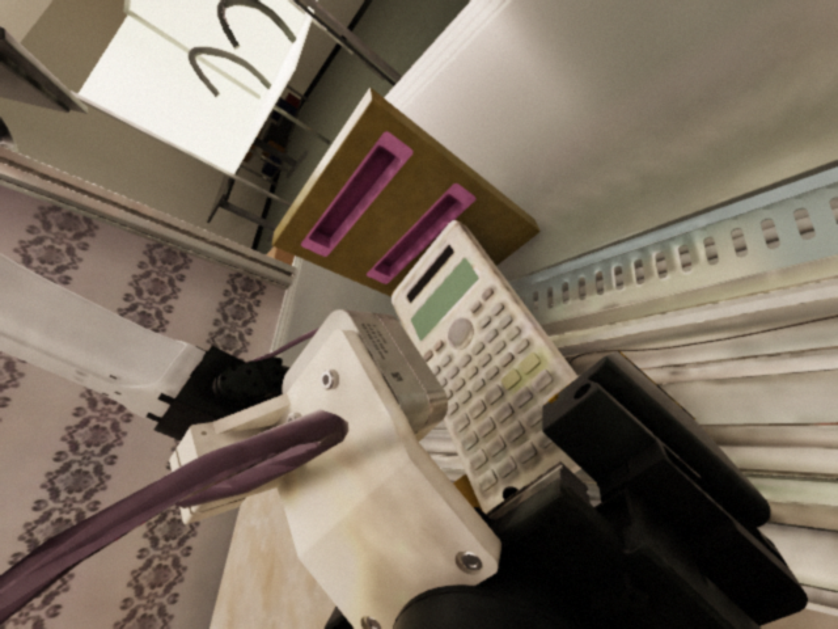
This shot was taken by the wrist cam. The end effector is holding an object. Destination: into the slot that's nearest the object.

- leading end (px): (425, 261)
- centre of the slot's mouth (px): (416, 239)
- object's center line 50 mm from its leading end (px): (450, 305)
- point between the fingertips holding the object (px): (530, 441)
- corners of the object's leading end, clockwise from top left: (451, 219), (462, 226), (402, 298), (390, 294)
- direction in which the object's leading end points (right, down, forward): [-0.33, -0.68, 0.65]
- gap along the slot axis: 9.9 mm
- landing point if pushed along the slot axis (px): (423, 252)
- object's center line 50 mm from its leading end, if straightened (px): (434, 313)
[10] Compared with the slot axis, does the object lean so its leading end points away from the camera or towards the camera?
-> away
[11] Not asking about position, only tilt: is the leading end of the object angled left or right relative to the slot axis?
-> left
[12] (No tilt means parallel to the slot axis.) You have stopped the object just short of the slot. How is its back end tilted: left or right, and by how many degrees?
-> Right, 12.7°
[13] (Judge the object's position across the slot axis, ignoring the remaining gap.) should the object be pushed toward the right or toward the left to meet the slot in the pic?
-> toward the left
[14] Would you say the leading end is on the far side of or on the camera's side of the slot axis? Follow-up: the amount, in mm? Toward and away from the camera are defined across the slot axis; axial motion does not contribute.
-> far side, 13.9 mm
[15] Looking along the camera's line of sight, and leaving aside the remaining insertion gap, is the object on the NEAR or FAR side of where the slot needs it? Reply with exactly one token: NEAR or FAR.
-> FAR
